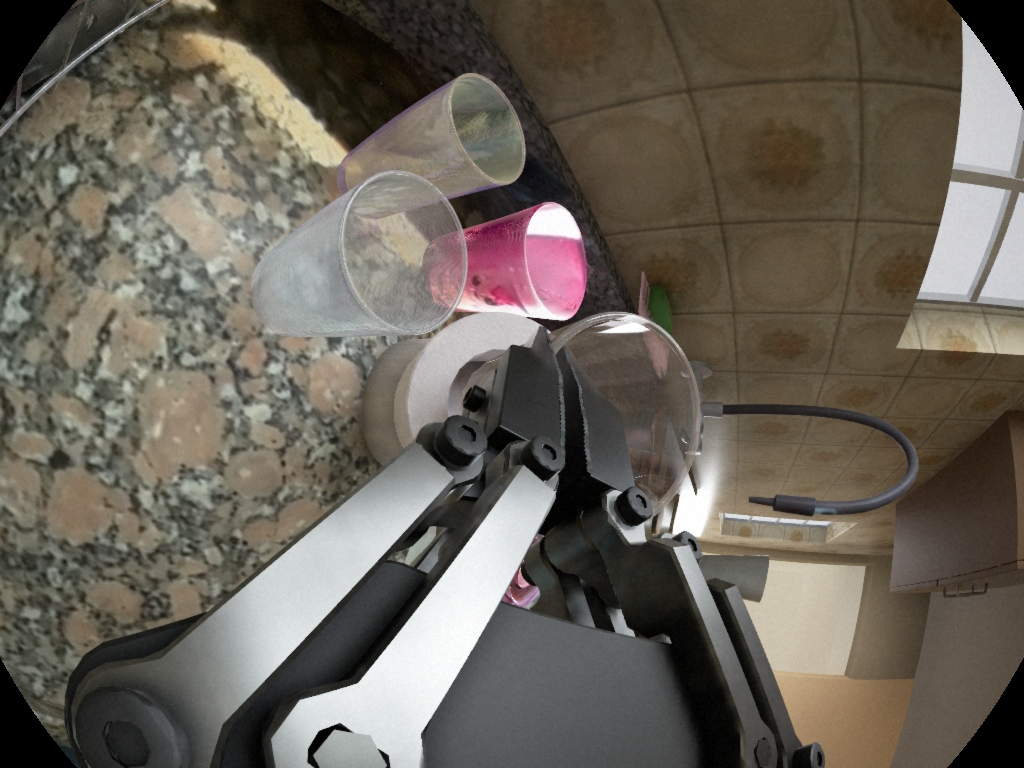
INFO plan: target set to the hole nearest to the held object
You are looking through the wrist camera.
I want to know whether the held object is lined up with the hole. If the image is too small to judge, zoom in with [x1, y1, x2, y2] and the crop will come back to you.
[400, 200, 700, 500]
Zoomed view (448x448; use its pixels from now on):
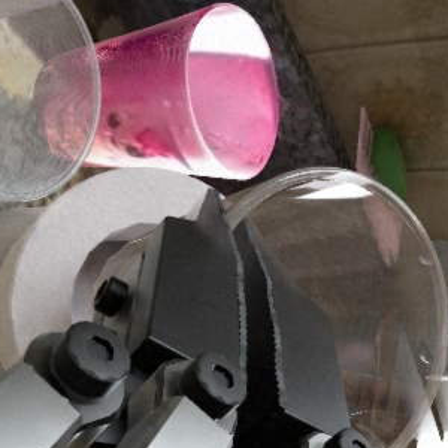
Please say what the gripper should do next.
Swing the held object's back end 6° up in the image, pivoting on its leading end. Move the held object 1 mm up in the image. Then push it straight in.
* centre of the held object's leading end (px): [161, 310]
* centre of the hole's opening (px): [156, 308]
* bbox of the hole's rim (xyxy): [70, 223, 233, 395]
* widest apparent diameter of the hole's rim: 173 px
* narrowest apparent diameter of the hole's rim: 161 px
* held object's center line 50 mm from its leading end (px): [234, 321]
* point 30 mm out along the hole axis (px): [194, 303]
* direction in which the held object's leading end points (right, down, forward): [-0.38, 0.00, 0.93]
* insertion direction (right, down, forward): [-0.38, 0.10, 0.92]
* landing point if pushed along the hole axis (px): [156, 310]
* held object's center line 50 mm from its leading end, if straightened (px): [235, 301]
